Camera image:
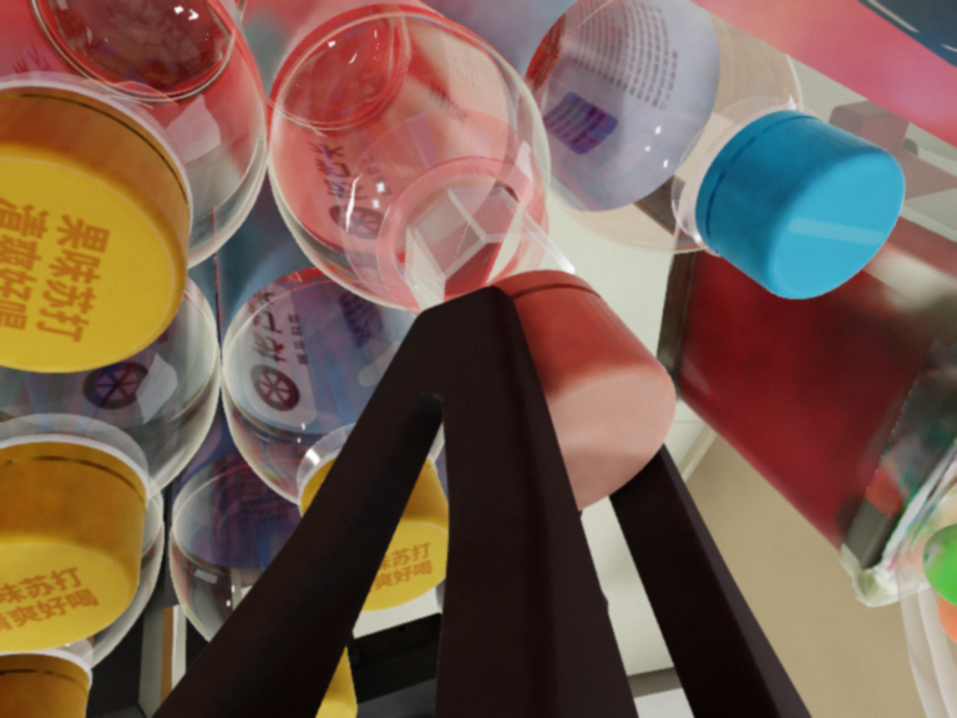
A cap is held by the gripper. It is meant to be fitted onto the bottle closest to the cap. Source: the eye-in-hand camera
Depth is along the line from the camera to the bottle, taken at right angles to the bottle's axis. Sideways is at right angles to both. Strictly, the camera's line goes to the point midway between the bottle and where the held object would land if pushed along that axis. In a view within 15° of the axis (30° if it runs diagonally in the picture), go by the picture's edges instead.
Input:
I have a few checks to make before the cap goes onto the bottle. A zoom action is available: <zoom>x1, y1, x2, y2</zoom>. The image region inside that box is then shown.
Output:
<zoom>310, 200, 670, 560</zoom>
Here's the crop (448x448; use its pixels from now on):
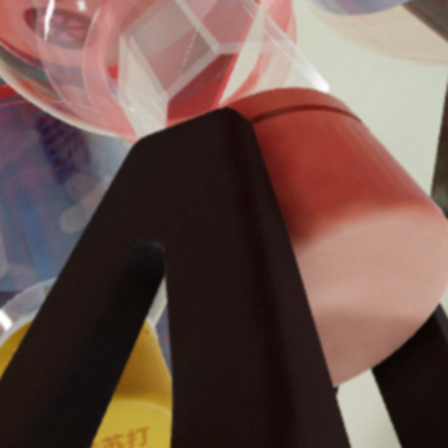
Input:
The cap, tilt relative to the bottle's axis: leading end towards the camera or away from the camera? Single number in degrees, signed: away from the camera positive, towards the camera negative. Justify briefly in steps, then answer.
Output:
If it were straight, the cap would be seen about 44° from end-on
It's seen about 48° from end-on
Its back end leans 48 - 44 = 4° away from the camera, so its leading end points towards the camera
Answer: -4
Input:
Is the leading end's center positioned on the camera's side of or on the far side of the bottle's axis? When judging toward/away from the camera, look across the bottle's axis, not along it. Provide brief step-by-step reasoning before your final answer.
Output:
Leading end at [257, 193], bottle at [241, 125]
Gap along the axis ≈ 7.9 mm
Pushed straight on, it lands at [234, 157]
Its miss has a component of 22.7 px away from the camera
Scale that way ≈ 6.1 px/mm
Offset = 22.7 / 6.1 = 3.7 mm
Answer: far side
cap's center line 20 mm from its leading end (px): [340, 312]
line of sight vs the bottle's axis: 39 deg
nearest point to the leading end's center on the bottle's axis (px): [265, 160]
